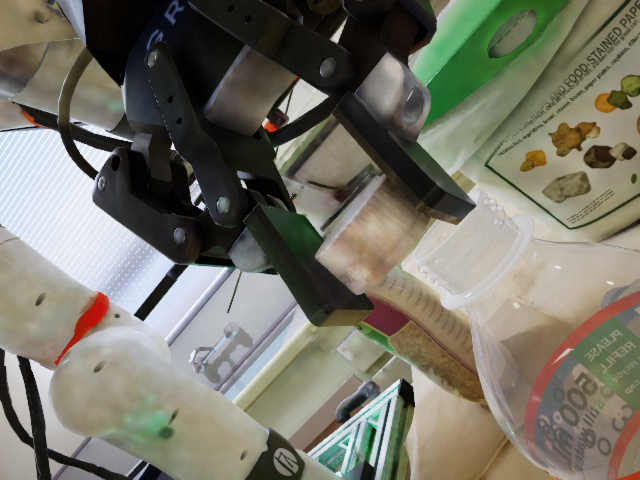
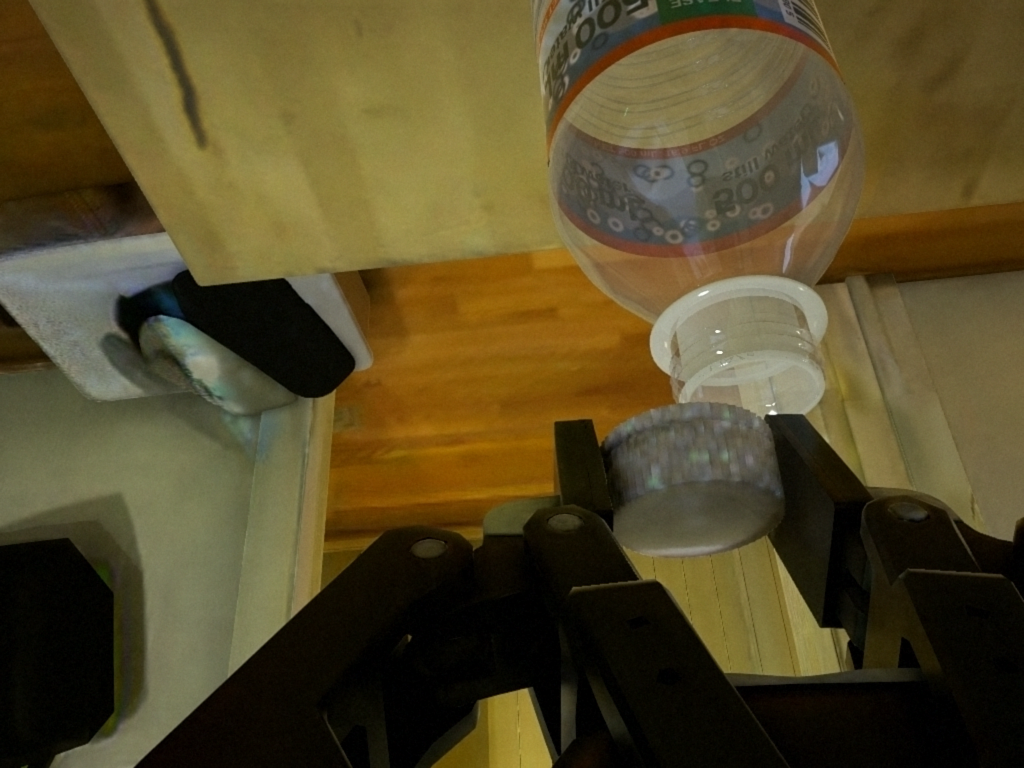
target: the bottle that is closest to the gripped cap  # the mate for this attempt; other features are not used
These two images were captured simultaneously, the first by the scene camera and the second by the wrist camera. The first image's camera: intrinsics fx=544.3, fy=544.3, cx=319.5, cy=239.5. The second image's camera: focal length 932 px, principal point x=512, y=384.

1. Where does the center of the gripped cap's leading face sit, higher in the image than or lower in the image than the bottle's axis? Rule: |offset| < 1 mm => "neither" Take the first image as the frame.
Lower
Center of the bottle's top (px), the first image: x=444, y=226
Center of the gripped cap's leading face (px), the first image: x=394, y=250
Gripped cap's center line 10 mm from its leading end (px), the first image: x=364, y=224
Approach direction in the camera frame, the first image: [0.76, 0.64, 0.08]
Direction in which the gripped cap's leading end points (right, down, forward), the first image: [0.76, 0.64, 0.07]
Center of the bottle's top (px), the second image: x=752, y=398
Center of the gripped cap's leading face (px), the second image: x=683, y=447
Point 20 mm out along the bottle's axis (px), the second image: x=774, y=501
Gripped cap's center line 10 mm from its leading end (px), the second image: x=692, y=498
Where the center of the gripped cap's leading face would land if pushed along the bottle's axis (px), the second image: x=678, y=418
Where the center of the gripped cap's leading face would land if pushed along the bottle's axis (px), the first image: x=412, y=265
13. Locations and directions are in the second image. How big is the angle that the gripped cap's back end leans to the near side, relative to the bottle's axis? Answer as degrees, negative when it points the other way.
0
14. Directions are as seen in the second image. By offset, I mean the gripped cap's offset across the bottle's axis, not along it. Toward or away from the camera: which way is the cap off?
Away from the camera
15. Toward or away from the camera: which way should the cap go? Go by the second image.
Toward the camera
